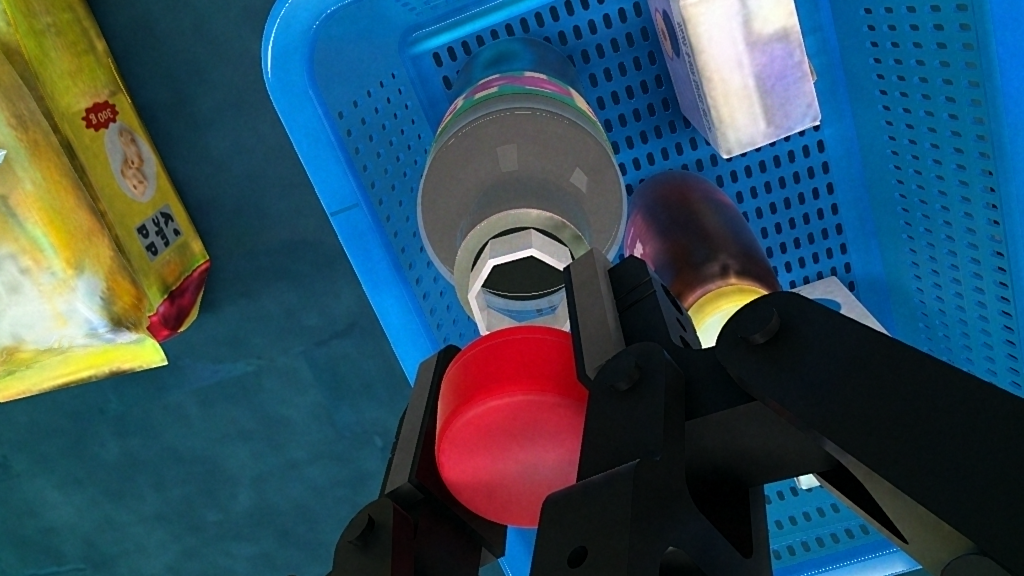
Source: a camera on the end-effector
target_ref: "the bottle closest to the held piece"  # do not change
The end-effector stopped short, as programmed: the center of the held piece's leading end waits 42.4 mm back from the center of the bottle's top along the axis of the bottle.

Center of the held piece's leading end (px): (531, 400)
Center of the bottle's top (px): (525, 302)
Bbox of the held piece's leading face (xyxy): [440, 324, 621, 467]
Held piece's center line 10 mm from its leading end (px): (530, 440)
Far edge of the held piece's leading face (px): (534, 468)
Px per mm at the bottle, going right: 4.6
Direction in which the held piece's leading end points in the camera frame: [0.03, -0.51, 0.86]
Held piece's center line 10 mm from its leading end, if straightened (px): (532, 434)
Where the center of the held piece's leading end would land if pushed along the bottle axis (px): (526, 295)
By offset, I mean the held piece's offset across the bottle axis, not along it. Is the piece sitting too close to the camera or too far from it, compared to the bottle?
Too close
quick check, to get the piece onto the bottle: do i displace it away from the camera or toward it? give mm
away from the camera, 1.5 mm
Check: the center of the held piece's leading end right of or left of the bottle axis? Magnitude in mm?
0.3 mm right
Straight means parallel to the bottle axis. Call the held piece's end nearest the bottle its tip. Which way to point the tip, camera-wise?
Away from the camera.
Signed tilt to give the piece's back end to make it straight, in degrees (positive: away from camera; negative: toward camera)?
-6°
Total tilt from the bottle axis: 7°
